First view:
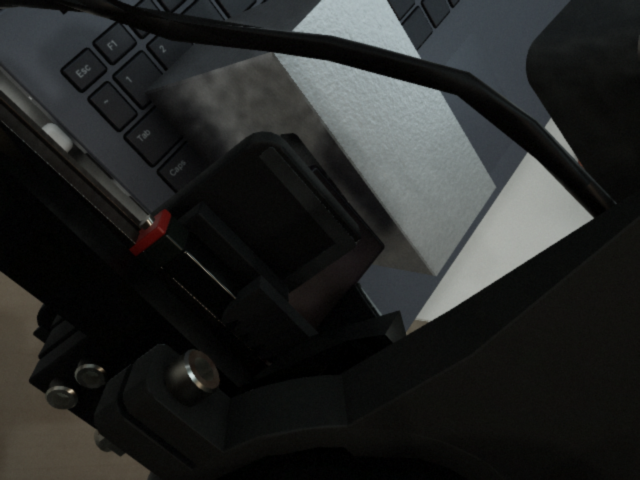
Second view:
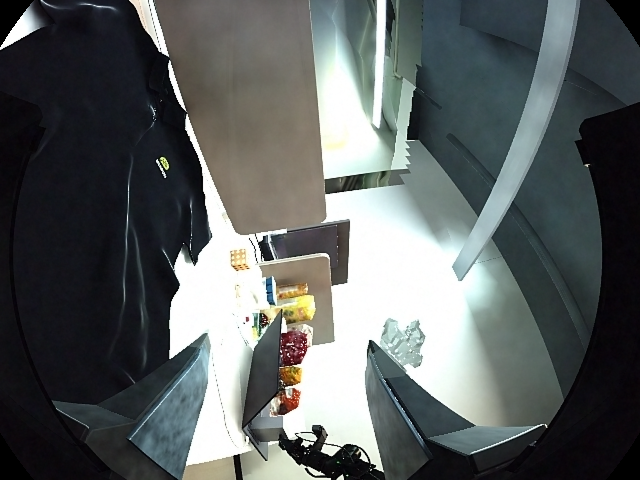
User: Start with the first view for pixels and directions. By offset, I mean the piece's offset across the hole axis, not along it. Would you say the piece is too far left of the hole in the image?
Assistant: No

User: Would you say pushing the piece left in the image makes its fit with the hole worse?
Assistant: No

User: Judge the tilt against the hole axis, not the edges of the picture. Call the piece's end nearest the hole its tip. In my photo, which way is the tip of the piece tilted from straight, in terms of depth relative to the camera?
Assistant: Toward the camera

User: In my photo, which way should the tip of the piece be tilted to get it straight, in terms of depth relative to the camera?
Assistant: Away from the camera

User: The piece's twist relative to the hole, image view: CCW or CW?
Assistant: CCW

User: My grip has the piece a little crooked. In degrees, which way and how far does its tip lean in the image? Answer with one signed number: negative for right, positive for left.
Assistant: -2°

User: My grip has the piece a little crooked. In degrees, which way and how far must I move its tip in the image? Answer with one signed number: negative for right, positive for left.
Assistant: 2°

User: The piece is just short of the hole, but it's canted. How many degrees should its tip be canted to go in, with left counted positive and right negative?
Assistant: +2°
